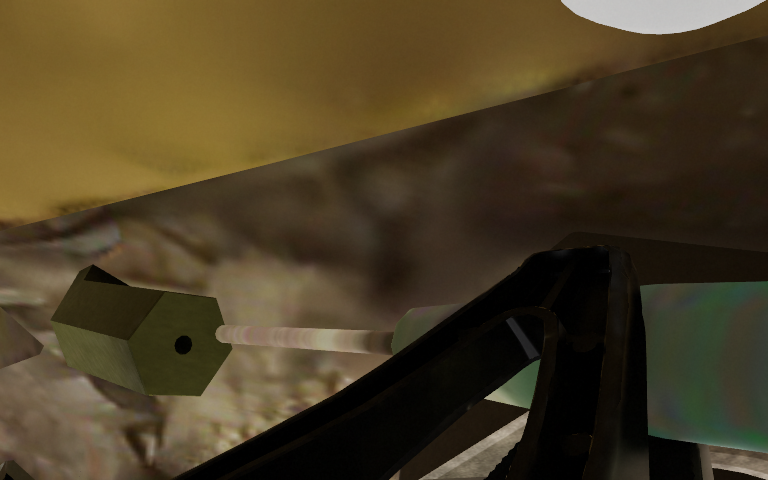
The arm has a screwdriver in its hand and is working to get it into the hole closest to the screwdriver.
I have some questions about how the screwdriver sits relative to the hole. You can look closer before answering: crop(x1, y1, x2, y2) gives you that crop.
crop(130, 170, 350, 390)
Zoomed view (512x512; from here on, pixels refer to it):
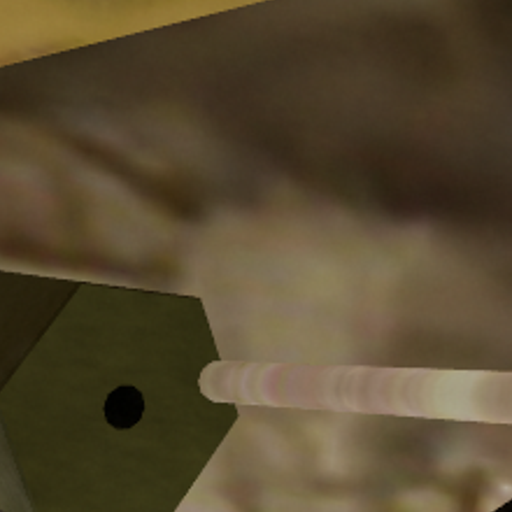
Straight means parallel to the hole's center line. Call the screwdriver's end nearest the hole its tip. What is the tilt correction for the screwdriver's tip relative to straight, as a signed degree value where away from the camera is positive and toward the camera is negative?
-2°
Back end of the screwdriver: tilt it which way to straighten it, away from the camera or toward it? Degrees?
Away from the camera, 2°
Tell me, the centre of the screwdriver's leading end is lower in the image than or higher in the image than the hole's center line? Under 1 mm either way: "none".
Higher
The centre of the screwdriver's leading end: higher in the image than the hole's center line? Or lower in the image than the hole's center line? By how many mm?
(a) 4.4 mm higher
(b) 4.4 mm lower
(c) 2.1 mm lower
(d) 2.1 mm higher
a
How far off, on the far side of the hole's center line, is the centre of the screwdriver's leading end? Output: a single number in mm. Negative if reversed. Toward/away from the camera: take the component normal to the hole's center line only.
-4.5
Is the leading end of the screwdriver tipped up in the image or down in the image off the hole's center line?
Down
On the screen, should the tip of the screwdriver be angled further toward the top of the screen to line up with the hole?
Yes
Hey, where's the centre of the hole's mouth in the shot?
[124, 407]
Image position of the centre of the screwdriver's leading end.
[209, 380]
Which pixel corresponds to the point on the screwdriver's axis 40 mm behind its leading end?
[471, 395]
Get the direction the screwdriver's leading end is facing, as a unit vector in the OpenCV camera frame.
[-0.68, 0.07, 0.73]
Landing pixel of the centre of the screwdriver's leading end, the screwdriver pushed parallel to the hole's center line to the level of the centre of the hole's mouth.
[98, 358]
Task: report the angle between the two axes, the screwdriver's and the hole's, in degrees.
5 deg
